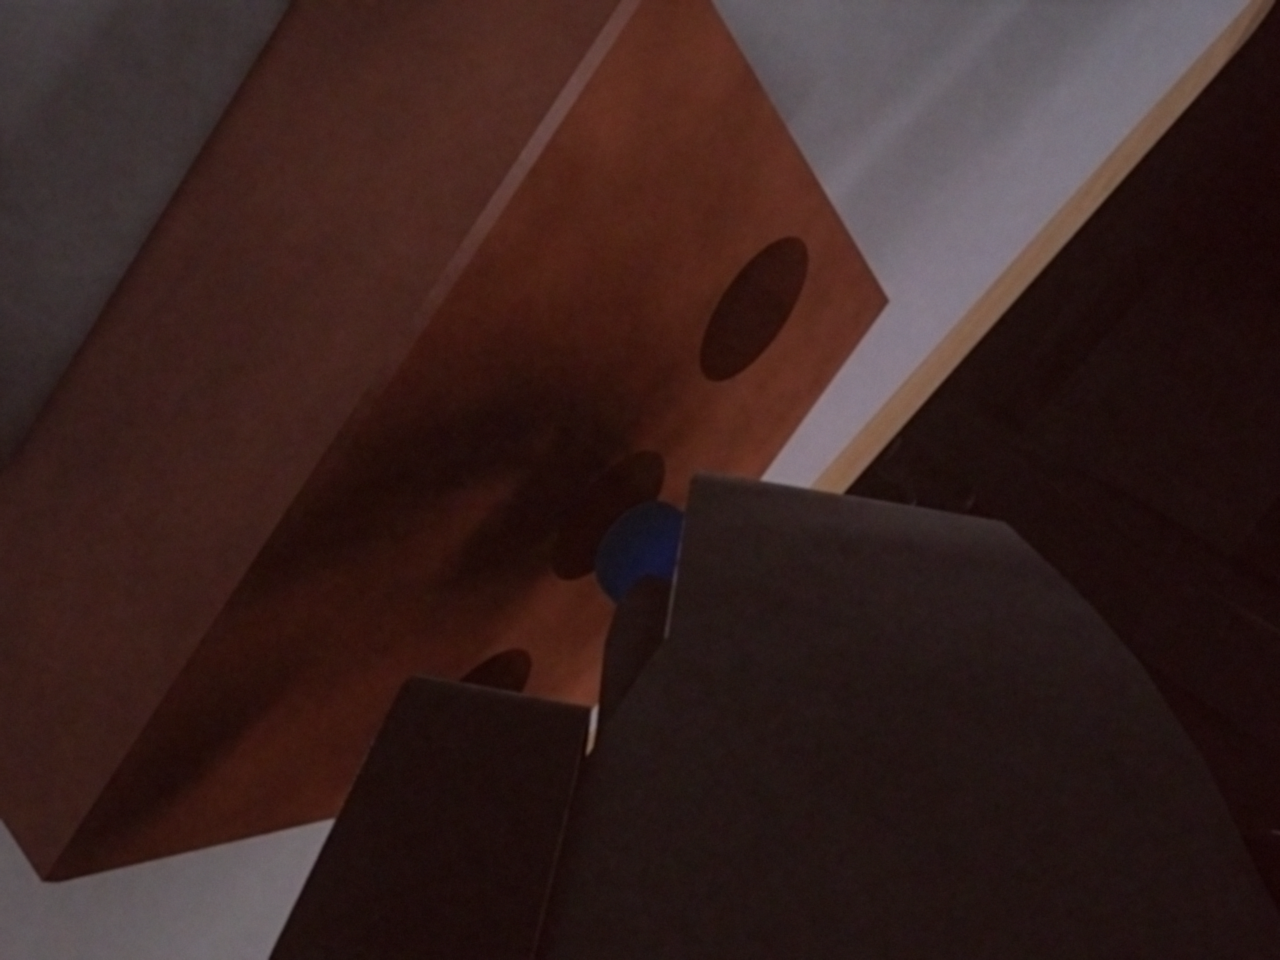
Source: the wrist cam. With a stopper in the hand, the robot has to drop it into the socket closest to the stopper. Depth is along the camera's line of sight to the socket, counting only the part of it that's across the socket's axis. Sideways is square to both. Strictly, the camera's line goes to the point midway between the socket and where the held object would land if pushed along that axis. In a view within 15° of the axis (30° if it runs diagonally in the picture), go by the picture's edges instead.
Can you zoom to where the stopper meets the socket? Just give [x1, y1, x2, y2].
[500, 410, 740, 650]
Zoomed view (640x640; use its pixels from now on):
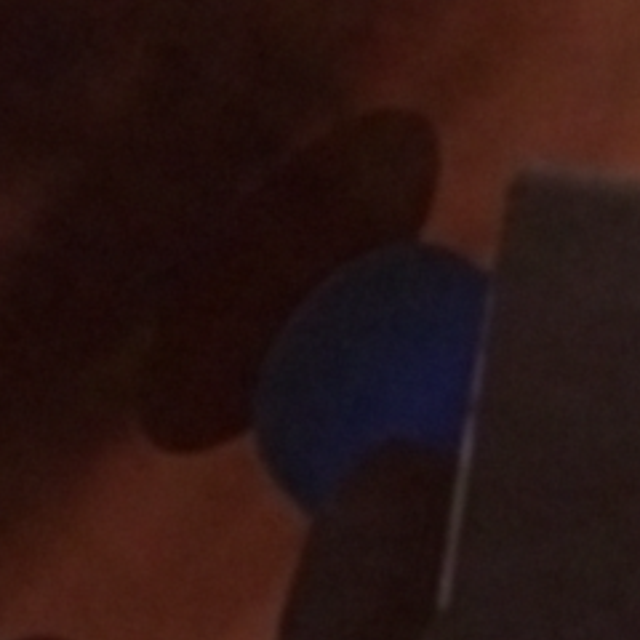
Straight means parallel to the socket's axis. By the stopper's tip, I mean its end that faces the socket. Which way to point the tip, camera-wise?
Toward the camera.
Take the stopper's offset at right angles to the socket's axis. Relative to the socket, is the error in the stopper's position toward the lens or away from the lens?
Toward the lens
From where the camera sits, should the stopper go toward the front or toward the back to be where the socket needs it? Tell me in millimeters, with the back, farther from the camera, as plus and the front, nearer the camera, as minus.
+1.6 mm
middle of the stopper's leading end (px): (353, 355)
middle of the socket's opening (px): (294, 284)
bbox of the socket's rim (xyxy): [136, 108, 440, 454]
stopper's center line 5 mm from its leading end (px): (438, 424)
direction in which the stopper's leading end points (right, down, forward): [-0.65, -0.49, 0.58]
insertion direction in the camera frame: [-0.71, -0.57, 0.41]
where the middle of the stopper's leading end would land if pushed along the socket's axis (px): (270, 287)
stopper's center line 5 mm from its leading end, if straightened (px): (445, 433)
